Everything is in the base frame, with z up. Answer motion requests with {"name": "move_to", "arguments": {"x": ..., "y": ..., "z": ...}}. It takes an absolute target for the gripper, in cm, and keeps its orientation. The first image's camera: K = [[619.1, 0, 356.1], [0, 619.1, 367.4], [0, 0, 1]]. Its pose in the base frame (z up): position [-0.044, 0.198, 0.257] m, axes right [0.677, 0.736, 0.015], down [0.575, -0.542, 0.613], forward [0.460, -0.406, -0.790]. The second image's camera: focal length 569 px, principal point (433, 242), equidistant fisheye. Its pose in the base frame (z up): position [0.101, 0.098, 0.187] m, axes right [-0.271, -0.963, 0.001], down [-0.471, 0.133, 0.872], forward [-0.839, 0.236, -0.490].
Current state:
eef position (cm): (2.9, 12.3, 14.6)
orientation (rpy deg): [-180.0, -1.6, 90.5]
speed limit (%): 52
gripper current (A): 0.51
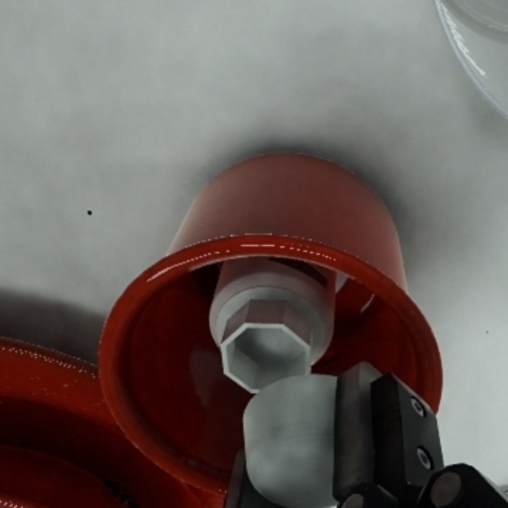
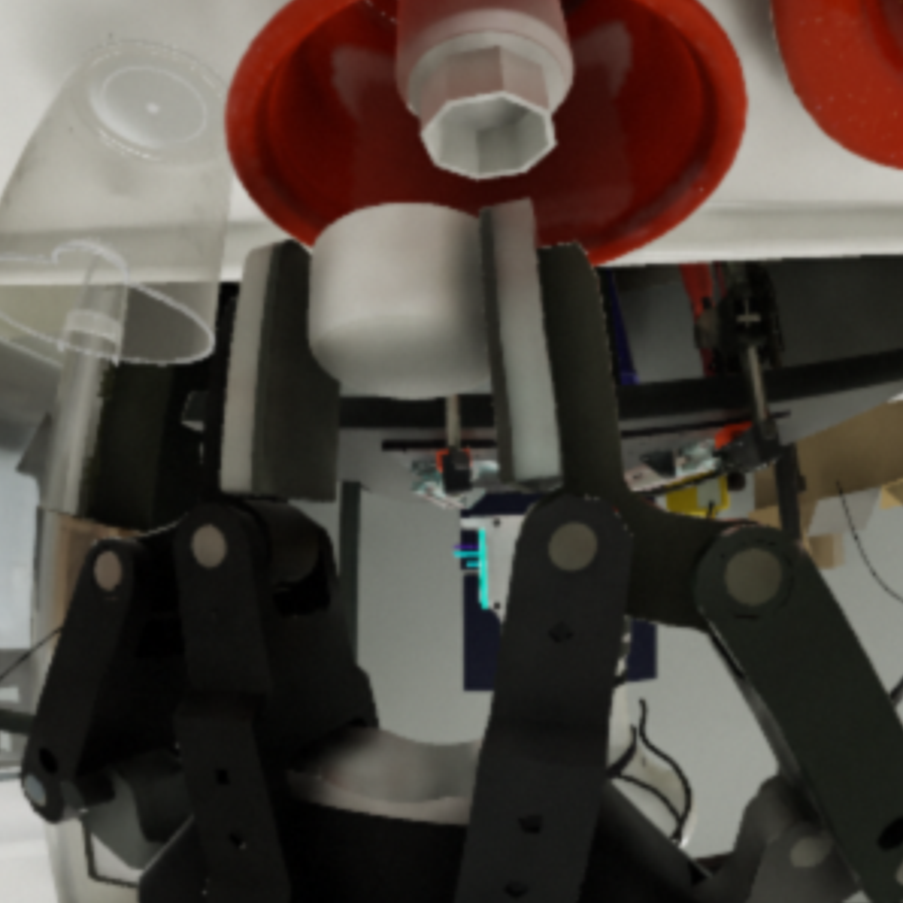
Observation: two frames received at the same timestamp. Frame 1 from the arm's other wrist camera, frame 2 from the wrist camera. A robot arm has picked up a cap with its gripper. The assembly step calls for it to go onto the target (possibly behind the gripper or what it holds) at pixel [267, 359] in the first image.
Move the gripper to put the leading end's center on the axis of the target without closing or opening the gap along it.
{"name": "move_to", "arguments": {"x": 2.2, "y": 11.1, "z": 14.6}}
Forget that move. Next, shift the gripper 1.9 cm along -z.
{"name": "move_to", "arguments": {"x": 2.9, "y": 12.3, "z": 12.7}}
